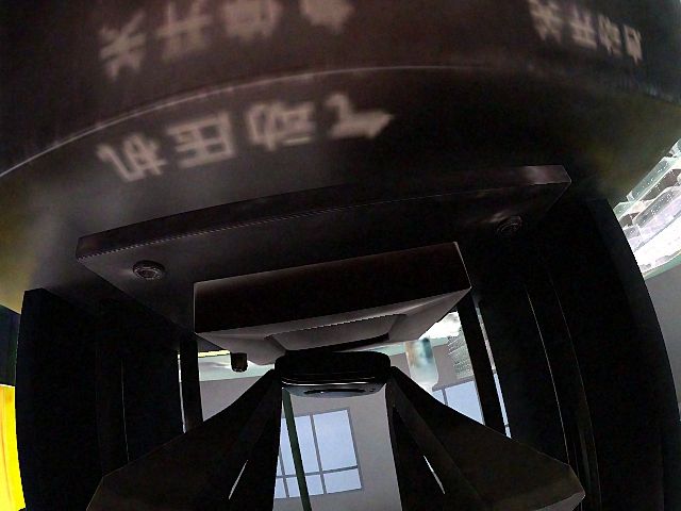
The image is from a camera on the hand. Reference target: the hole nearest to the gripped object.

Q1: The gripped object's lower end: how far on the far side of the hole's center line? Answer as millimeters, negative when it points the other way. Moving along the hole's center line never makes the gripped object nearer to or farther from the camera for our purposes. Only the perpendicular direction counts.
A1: 2.5
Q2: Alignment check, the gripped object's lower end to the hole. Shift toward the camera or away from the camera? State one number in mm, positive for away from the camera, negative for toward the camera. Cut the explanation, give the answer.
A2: -2.5
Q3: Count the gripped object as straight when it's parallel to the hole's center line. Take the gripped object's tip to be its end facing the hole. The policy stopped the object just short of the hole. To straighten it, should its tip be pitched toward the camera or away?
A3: Its tip should be pitched toward the camera.
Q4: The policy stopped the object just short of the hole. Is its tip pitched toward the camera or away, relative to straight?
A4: Its tip is pitched away from the camera.
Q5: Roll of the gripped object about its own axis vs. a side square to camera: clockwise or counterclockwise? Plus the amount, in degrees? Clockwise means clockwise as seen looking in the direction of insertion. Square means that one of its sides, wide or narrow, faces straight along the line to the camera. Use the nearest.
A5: Counterclockwise, 2 deg
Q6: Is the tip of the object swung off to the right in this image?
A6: Yes.
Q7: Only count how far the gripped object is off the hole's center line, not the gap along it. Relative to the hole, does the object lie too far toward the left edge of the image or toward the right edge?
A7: It lies too far toward the left edge.
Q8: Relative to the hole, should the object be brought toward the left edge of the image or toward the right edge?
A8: It should be brought toward the right edge.
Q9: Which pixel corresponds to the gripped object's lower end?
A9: [333, 365]
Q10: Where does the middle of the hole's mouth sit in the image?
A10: [337, 340]
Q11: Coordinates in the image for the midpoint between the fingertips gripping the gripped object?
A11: [333, 381]
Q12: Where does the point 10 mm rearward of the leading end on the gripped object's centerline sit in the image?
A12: [334, 391]
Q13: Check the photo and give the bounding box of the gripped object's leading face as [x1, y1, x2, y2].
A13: [270, 348, 392, 375]
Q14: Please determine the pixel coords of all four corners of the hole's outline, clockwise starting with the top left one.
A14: [257, 336], [413, 310], [390, 341], [286, 358]
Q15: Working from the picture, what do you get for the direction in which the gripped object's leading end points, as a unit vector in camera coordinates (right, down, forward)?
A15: [-0.04, -0.86, 0.51]
